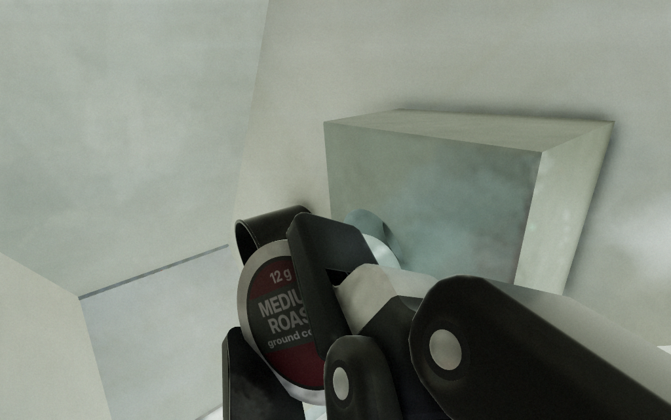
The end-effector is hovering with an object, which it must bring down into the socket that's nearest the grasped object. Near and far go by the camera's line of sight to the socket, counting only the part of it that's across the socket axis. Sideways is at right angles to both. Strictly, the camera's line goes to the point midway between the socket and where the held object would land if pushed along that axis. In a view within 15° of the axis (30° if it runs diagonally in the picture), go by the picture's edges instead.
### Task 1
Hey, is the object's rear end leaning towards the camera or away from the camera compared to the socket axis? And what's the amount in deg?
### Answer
28° towards
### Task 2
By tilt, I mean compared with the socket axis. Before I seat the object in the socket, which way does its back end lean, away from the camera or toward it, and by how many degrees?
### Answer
Toward the camera, by 28 degrees.
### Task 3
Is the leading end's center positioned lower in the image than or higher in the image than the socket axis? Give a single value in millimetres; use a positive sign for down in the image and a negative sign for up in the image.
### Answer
6.5
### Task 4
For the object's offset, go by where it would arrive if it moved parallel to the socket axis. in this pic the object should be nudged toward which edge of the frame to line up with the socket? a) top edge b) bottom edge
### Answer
a
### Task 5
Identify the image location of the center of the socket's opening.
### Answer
(369, 253)
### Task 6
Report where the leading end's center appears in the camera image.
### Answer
(362, 274)
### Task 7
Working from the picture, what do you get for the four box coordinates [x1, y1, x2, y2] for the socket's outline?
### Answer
[341, 209, 405, 297]
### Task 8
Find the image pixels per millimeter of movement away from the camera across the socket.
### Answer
1.2
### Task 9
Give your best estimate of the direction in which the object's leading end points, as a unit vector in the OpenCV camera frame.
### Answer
[0.51, -0.13, 0.85]
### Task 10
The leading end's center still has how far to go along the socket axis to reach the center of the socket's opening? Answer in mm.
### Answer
8.8 mm
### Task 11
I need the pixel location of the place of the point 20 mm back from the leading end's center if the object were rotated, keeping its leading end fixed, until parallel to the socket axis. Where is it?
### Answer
(322, 295)
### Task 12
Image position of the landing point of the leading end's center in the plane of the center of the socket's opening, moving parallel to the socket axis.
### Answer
(377, 266)
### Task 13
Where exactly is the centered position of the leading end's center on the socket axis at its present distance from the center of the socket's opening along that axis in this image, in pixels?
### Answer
(354, 261)
